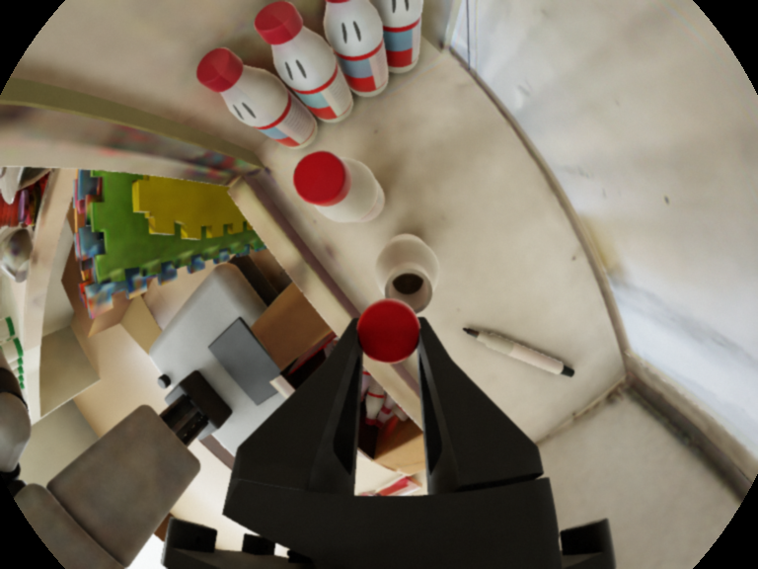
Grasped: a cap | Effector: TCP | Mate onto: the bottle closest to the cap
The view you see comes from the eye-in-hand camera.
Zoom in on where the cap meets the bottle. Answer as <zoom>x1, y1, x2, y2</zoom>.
<zoom>310, 260, 490, 440</zoom>
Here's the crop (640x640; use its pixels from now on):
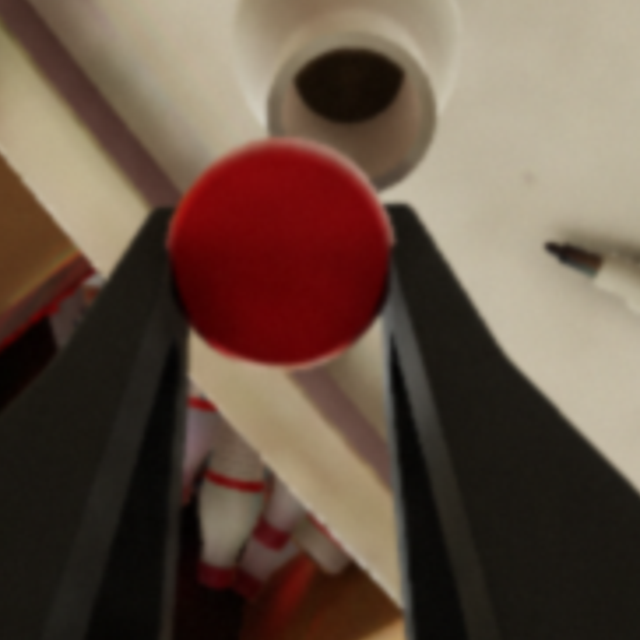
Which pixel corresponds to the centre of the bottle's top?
(351, 115)
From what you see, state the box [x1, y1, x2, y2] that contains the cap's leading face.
[177, 136, 388, 345]
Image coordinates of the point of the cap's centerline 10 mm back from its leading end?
(280, 255)
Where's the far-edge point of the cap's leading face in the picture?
(277, 345)
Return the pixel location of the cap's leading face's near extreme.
(287, 136)
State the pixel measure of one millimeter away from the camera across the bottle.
7.9
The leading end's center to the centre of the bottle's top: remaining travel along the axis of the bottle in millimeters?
Can't tell exactly from nearly end-on: roughly 5 to 19 mm. A side view would help.
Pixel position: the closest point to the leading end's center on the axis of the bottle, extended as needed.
(352, 135)
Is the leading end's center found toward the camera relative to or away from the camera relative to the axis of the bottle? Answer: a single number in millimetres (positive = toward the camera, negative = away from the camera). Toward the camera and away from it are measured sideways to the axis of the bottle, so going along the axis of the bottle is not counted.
-13.5
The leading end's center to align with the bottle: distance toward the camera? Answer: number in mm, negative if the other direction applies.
13.5
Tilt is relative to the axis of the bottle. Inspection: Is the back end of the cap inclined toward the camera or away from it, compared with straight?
The back end is inclined 13° toward the camera.
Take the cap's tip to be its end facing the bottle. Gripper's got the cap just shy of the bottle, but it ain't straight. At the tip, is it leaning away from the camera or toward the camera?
Away
